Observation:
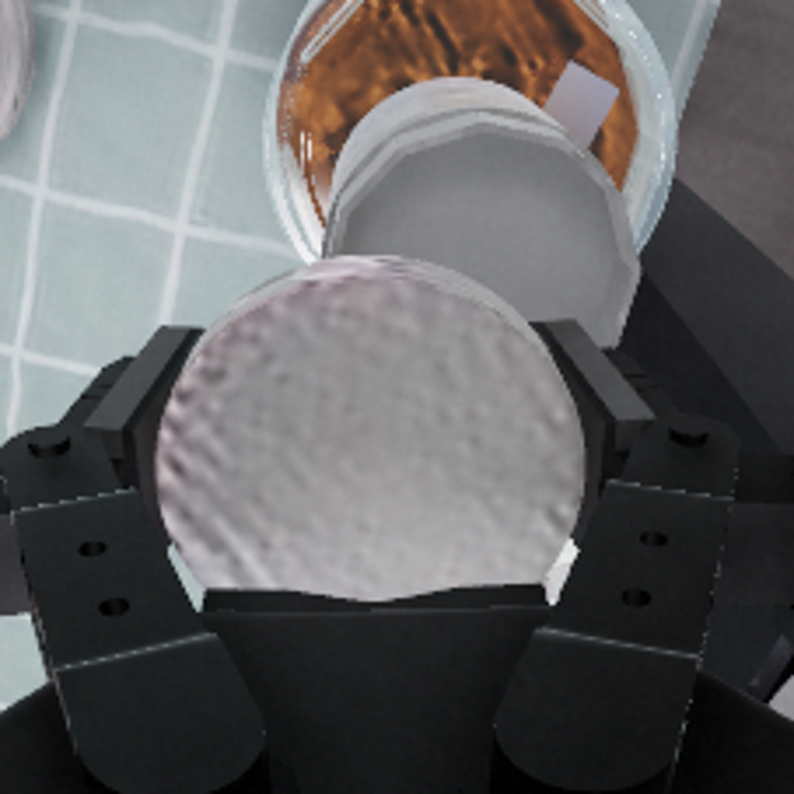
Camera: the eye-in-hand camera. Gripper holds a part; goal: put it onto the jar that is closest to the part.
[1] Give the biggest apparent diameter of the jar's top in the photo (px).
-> 319 px
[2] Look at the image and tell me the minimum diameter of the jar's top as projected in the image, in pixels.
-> 291 px
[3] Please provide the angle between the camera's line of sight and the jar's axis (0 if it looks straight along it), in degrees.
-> 22°
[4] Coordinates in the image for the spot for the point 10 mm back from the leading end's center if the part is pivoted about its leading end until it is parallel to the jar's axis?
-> (371, 490)
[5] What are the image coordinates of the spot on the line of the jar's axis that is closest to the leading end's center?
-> (508, 346)
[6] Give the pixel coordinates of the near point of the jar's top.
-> (458, 124)
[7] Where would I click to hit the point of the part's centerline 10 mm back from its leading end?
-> (370, 484)
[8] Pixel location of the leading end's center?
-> (369, 450)
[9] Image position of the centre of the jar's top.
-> (484, 280)
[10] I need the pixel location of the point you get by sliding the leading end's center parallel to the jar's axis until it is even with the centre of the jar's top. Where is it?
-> (366, 372)
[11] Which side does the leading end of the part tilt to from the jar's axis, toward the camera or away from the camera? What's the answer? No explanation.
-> Away
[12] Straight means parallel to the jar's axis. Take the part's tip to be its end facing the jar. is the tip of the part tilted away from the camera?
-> yes
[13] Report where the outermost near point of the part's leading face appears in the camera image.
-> (328, 257)
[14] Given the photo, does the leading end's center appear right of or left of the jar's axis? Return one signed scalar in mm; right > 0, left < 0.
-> -20.5
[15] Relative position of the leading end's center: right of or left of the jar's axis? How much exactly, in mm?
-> Left, 20.5 mm
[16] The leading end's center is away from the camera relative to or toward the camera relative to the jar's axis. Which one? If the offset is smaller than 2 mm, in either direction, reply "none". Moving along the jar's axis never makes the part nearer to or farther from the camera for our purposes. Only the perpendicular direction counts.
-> Away
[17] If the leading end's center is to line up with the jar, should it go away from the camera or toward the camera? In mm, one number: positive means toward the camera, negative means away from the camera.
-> 11.5
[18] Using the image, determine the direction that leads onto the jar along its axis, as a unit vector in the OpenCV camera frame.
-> [-0.02, -0.30, 0.95]
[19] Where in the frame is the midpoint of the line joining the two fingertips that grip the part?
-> (368, 387)
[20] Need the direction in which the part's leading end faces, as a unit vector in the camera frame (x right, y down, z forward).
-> [-0.01, -0.22, 0.97]
